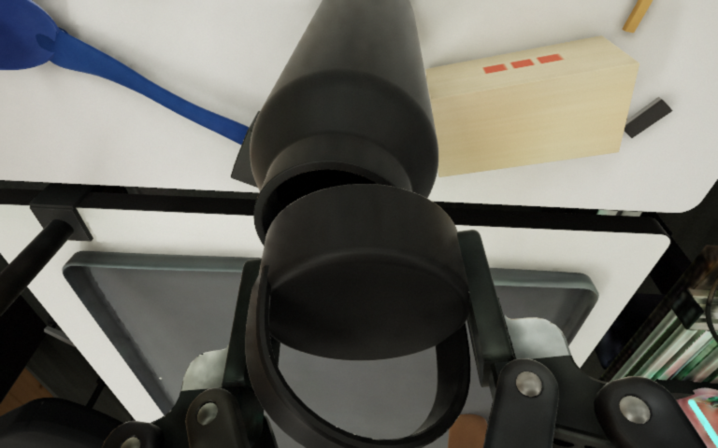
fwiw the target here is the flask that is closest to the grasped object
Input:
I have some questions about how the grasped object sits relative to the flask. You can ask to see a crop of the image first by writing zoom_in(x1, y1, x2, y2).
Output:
zoom_in(180, 48, 580, 448)
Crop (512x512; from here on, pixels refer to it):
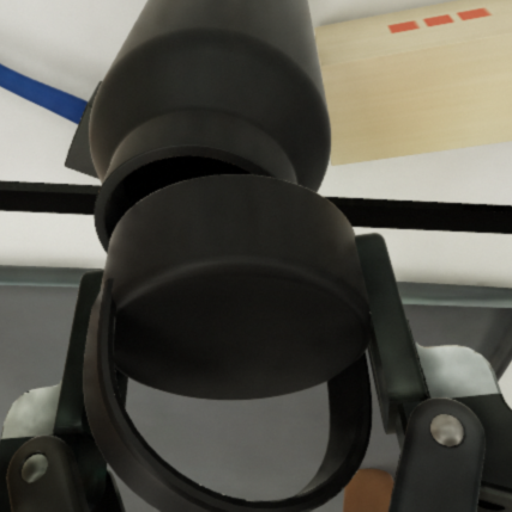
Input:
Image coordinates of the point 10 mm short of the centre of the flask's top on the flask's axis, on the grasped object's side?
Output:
(192, 260)
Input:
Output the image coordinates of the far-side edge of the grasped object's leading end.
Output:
(222, 323)
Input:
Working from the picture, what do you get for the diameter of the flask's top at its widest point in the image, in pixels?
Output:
207
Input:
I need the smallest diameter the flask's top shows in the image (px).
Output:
152
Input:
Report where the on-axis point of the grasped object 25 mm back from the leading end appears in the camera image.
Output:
(235, 354)
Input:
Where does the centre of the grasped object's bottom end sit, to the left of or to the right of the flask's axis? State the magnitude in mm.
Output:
10 mm right
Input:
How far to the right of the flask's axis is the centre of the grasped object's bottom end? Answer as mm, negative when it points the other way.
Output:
+10
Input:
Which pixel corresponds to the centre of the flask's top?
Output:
(196, 232)
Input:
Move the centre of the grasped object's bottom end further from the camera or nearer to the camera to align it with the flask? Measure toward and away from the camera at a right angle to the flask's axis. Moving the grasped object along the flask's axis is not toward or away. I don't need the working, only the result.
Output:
Nearer
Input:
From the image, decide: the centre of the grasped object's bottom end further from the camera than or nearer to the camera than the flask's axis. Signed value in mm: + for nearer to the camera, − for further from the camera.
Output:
-2
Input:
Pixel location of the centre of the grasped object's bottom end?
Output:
(233, 261)
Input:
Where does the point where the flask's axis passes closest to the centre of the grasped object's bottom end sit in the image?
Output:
(193, 251)
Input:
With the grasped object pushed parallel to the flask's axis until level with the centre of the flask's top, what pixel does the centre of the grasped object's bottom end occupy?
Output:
(234, 242)
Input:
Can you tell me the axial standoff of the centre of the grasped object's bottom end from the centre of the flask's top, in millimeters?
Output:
7
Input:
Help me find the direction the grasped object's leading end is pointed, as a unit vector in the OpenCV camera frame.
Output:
[-0.01, -0.76, 0.66]
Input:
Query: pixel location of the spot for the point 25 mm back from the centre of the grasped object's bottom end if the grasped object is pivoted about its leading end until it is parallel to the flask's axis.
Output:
(227, 345)
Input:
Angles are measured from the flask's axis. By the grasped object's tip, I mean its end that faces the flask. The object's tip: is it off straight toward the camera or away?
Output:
Toward, by 8°.
